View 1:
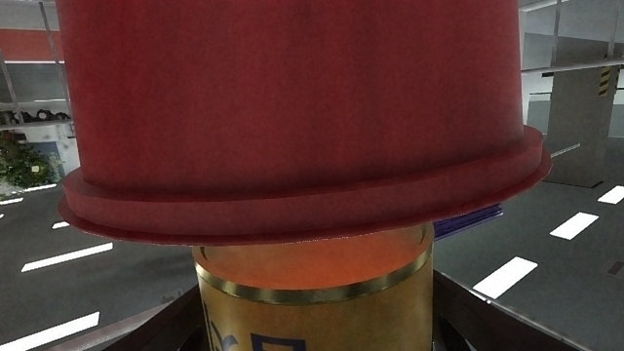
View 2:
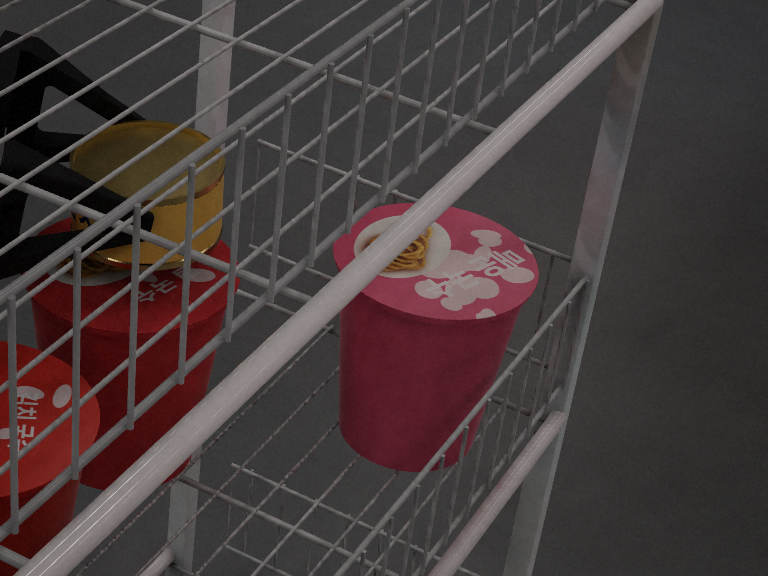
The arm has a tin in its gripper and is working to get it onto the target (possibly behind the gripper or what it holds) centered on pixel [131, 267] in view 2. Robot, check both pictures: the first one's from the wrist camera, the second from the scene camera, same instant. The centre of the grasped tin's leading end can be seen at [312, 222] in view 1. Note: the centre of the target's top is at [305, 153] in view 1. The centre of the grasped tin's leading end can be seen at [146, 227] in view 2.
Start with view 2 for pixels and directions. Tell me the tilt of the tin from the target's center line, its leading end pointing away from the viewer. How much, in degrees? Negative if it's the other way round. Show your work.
Leading end at [146, 227]
30 mm back along its center line: [147, 176]
If it were straight, that would be at [149, 176]
The difference has a component of 0.2 px toward the viewer
At about 1.07 px/mm, that's 0.2 / 1.07 = 0.2 mm
Its rear end leans asin(0.2 / 30) = 0° that way
Answer: 0
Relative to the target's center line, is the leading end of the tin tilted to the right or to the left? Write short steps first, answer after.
Leading end at [146, 227]
30 mm back along its center line: [147, 176]
If it were straight, that would be at [149, 176]
The difference has a component of 1.7 px to the left
At about 2.08 px/mm, that's 1.7 / 2.08 = 0.8 mm
Its rear end leans asin(0.8 / 30) = 2° that way, so its leading end points to the right
Answer: Right
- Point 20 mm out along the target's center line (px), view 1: [311, 218]
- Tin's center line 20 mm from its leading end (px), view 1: [316, 276]
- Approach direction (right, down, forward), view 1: [-0.08, -0.97, -0.24]
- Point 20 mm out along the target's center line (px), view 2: [132, 233]
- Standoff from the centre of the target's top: 24.1 mm
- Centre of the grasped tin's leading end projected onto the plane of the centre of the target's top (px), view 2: [145, 267]
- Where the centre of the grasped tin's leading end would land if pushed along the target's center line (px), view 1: [305, 150]
